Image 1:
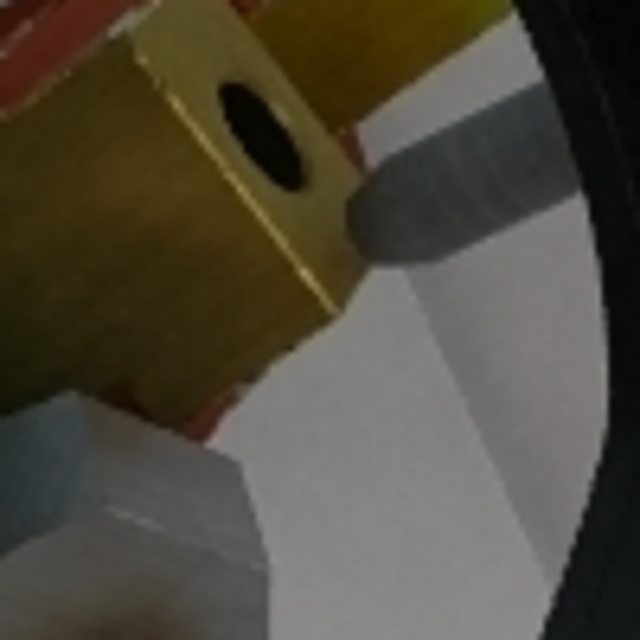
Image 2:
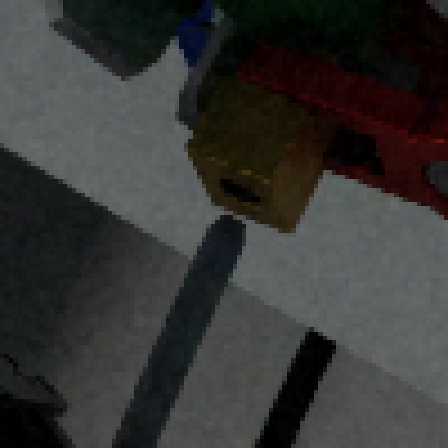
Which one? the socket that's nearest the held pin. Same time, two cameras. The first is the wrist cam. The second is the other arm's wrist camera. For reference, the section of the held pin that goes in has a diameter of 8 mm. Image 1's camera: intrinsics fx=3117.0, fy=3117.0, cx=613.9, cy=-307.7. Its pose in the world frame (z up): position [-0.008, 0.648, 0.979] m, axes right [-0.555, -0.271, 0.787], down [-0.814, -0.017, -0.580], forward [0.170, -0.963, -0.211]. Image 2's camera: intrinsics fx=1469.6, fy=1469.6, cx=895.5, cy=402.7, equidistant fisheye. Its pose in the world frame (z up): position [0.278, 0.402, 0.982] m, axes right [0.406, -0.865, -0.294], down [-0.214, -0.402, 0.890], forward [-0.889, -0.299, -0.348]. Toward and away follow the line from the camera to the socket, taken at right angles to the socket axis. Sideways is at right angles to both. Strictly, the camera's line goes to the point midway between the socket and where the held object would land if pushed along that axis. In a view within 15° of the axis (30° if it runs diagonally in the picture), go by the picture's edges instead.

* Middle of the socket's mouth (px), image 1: (265, 134)
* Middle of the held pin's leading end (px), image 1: (360, 234)
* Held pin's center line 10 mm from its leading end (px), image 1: (485, 173)
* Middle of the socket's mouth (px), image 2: (238, 193)
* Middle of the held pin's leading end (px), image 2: (234, 219)
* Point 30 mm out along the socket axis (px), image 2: (167, 337)
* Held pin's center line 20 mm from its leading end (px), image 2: (190, 315)
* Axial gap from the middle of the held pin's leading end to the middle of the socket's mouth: 1.9 mm
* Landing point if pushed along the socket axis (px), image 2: (239, 210)
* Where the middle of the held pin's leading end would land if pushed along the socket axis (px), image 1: (339, 249)
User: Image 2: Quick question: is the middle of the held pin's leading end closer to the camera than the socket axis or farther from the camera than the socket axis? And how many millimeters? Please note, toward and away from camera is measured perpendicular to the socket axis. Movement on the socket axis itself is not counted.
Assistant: 9.2 mm farther
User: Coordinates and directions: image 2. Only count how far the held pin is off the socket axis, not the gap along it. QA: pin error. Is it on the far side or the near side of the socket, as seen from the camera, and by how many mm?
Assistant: Far side, 9.2 mm
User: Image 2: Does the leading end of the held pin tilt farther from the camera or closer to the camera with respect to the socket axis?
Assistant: Closer
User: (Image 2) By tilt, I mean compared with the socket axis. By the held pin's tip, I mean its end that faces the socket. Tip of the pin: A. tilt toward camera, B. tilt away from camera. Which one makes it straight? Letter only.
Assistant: B
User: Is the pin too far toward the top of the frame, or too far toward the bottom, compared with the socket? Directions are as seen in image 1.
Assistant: Too far toward the bottom
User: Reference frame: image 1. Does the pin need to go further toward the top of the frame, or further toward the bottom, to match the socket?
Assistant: Further toward the top
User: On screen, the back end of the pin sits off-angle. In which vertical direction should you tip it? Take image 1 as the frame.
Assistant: Up
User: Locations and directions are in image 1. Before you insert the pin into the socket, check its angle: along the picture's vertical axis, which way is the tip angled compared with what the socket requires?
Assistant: Up
